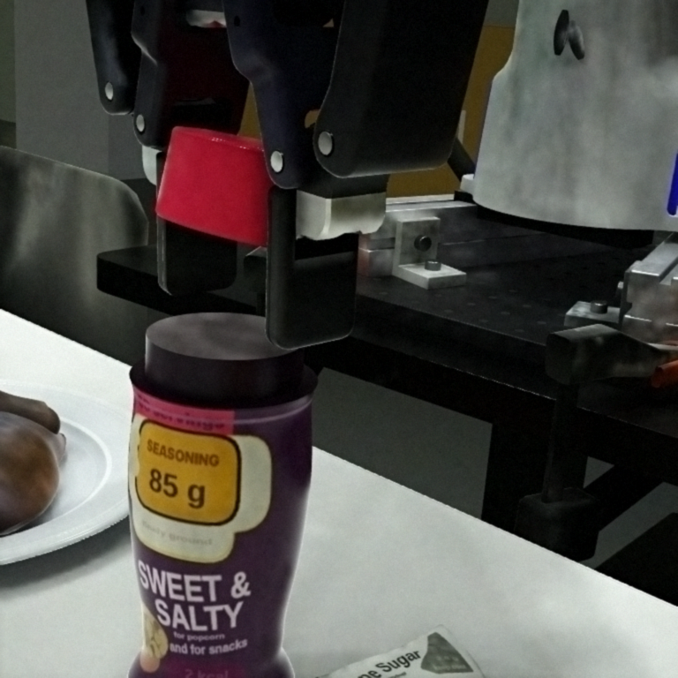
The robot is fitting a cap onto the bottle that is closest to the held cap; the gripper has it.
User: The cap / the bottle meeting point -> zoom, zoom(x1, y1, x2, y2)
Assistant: zoom(40, 90, 430, 480)
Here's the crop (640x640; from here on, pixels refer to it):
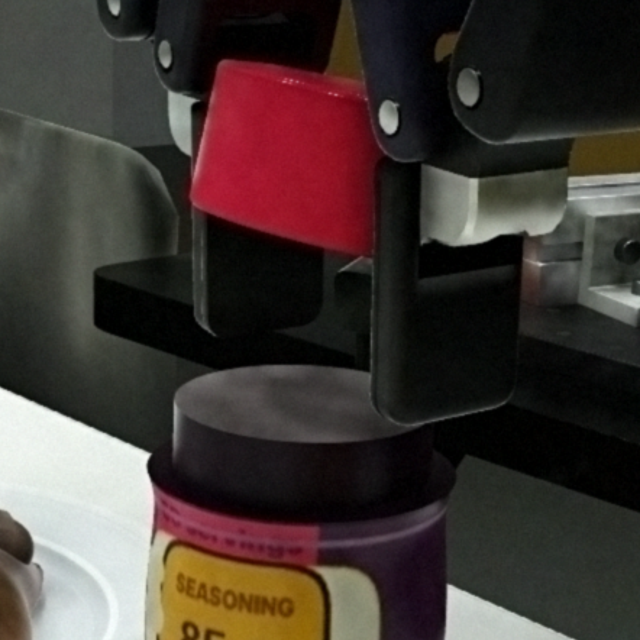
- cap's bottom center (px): (350, 235)
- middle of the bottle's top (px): (305, 401)
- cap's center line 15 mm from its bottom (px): (371, 138)
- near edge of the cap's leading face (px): (354, 255)
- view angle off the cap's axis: 84.1°
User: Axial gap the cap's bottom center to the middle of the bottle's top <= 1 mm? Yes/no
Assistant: no
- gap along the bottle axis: 29.6 mm
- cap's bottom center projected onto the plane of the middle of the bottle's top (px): (341, 420)
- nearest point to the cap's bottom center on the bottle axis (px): (313, 221)
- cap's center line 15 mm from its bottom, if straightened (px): (355, 137)
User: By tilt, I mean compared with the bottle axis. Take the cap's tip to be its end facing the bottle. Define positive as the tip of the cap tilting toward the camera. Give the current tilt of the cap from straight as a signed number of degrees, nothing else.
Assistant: 5.7
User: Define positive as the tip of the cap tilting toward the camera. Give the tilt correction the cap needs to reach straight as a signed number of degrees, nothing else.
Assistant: -5.7
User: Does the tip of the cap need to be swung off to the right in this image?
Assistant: Yes.
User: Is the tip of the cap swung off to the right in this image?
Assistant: No.
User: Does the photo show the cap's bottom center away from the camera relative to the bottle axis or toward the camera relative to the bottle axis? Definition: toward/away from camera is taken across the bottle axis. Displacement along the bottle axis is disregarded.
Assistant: toward
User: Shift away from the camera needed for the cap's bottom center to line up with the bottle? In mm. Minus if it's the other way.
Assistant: 9.4
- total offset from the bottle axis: 11.0 mm
